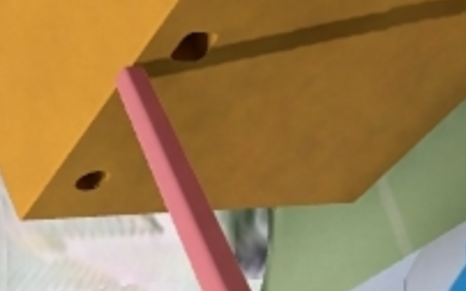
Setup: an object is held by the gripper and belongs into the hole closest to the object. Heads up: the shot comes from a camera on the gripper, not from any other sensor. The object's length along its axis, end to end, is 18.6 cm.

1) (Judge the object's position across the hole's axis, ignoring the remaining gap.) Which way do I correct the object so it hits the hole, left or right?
right
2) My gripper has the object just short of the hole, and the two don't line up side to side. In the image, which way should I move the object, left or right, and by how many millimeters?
Right, 8 mm
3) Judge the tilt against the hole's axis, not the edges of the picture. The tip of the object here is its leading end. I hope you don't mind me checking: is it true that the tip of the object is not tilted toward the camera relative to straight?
Yes
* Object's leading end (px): (129, 75)
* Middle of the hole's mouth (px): (194, 47)
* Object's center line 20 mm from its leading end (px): (195, 220)
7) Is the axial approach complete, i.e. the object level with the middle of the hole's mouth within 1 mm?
Yes
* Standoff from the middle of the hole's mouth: 0 mm
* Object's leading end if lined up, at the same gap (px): (195, 48)
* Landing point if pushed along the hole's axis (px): (128, 74)
